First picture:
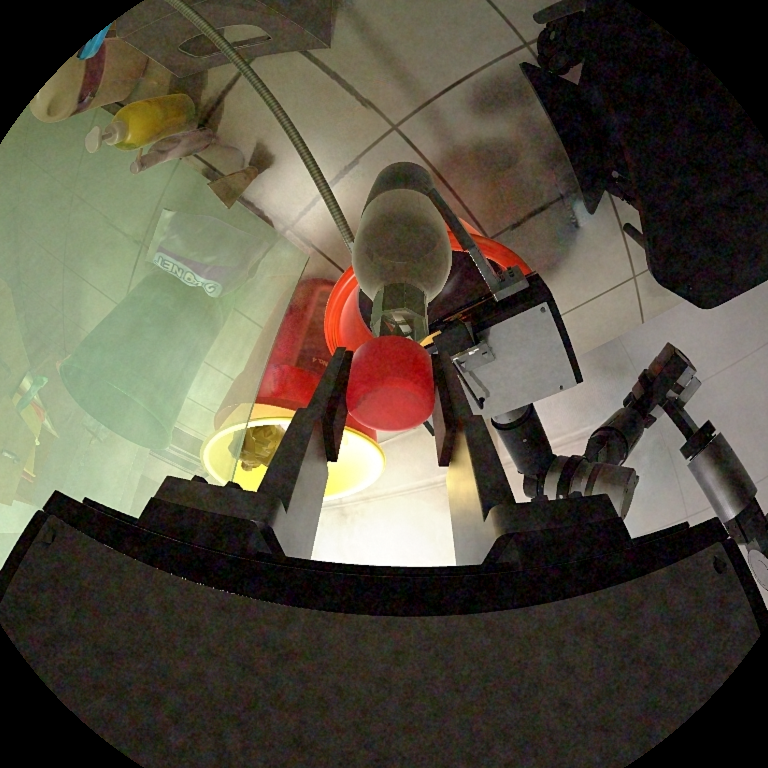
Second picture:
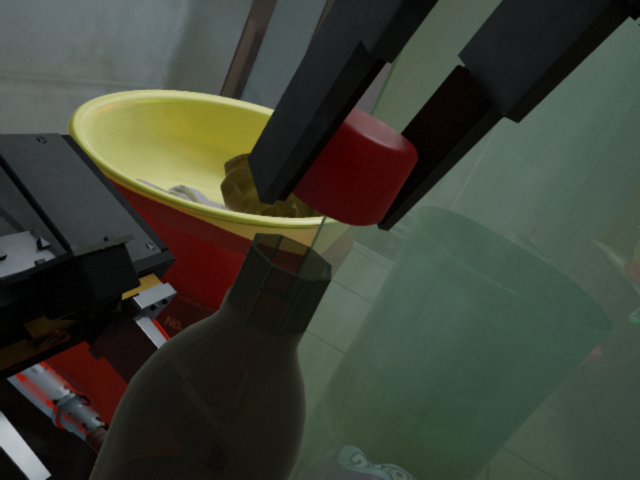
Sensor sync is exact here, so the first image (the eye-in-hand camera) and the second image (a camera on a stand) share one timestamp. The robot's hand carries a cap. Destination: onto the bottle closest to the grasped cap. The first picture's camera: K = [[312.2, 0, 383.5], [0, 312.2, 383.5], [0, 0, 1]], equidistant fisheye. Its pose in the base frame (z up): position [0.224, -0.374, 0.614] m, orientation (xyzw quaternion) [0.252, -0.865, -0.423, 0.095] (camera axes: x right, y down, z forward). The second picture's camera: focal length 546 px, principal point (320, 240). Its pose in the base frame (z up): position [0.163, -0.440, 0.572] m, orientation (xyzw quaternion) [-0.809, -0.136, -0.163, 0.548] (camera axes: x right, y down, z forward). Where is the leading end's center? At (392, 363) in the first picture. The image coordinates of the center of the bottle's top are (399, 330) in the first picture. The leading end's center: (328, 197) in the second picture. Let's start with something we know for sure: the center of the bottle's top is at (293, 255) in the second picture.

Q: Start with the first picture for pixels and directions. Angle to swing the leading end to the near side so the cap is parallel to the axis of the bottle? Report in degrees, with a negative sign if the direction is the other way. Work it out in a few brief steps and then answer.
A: If it were straight, the cap would be seen about 48° from end-on
It's seen about 43° from end-on
Its tail end leans 48 - 43 = 5° to the near side, so its leading end points to the far side
Answer: 5
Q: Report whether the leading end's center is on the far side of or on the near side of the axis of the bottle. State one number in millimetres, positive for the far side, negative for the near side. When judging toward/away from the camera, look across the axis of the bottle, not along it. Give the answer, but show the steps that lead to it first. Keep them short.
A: The first picture: leading end at (392, 363), bottle at (399, 330)
The second picture: leading end at (328, 197), bottle at (293, 255)
Let g be the gap along the axis, d the offset away from the first picture's camera, and s the offset to the right in the first picture
s ≈ -2.7 mm
In the first picture it looks 13.1 mm out along the axis: 0.66 g + 0.75 d + 0.01 s = 13.1
In the second picture it looks 18.7 mm out along the axis: 0.92 g + 0.31 d - 0.23 s = 18.7
Solving: g = 19.6 mm, d = 0.3 mm
Answer: 0.3
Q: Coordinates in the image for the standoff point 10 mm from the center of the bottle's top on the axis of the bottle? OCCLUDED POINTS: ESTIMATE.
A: (399, 346)
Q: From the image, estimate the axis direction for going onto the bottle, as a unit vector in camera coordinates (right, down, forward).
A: [0.05, -0.78, 0.63]
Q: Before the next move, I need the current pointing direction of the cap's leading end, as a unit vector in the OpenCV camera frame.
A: [0.05, -0.73, 0.68]
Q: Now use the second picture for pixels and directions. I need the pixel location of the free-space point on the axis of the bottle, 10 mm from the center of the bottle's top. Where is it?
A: (307, 225)
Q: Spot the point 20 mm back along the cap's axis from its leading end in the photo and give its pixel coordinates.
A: (363, 133)
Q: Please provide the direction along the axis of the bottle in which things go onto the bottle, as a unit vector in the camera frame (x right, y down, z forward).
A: [-0.41, 0.84, 0.35]
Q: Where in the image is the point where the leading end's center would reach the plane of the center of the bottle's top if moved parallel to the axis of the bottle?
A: (300, 256)
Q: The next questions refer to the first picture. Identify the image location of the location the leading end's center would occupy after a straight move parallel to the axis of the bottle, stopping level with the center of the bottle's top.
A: (393, 330)
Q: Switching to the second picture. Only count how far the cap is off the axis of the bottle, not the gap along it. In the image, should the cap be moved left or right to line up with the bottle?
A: Left
